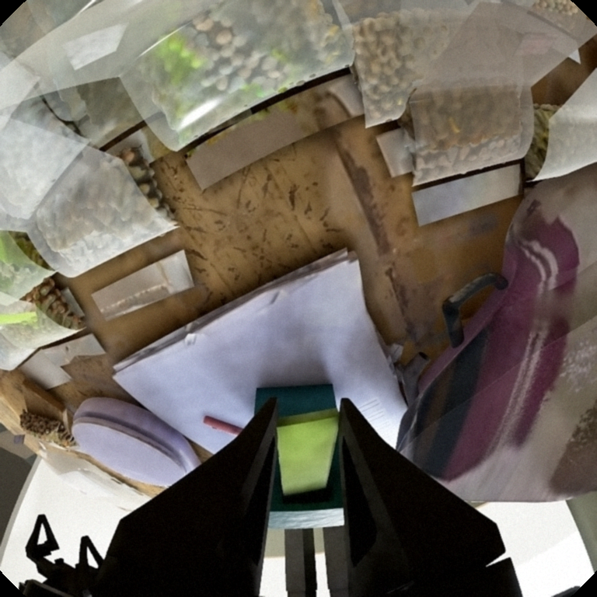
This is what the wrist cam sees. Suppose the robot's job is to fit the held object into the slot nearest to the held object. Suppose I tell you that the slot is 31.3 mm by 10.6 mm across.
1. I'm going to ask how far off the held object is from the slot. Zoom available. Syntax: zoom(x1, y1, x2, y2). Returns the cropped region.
zoom(240, 400, 370, 530)
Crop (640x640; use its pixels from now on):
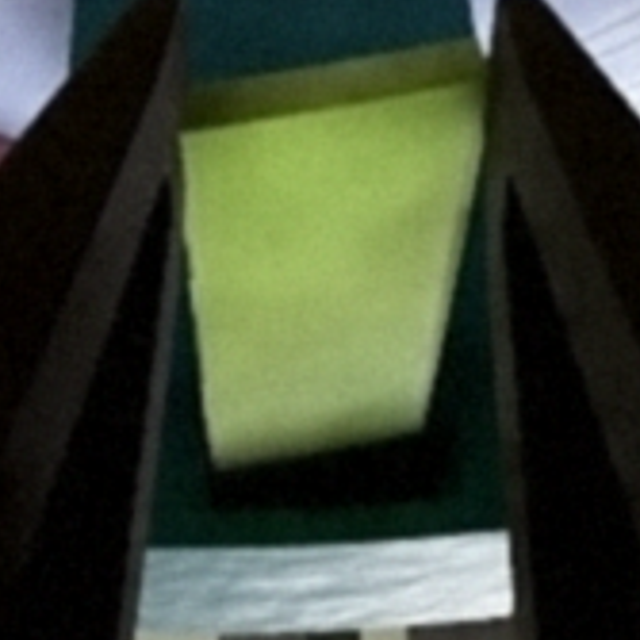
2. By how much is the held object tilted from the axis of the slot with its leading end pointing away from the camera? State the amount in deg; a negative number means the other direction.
-1.0
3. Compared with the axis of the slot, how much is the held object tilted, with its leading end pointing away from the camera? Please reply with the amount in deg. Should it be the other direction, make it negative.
-1.0
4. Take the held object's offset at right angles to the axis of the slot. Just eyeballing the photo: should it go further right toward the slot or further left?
It should go further right.
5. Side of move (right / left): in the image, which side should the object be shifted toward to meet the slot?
Right
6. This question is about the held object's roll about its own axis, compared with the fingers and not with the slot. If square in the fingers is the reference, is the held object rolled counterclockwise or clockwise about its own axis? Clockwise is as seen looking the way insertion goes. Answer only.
Counterclockwise
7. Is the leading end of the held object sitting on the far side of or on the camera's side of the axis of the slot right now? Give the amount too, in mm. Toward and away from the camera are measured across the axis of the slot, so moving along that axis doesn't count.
4.4 mm to the far side
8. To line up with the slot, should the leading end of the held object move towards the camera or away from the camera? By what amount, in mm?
4.4 mm towards
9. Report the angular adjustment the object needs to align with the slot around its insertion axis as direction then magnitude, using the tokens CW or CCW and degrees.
CW 10.0
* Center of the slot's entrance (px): (330, 468)
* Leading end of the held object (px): (315, 434)
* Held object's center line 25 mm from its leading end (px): (319, 353)
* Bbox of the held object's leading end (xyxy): [207, 397, 422, 470]
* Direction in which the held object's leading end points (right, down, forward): [0.00, 0.87, 0.49]
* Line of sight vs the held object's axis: 21.8 degrees
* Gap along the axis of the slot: 0.8 mm
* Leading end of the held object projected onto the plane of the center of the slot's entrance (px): (315, 437)
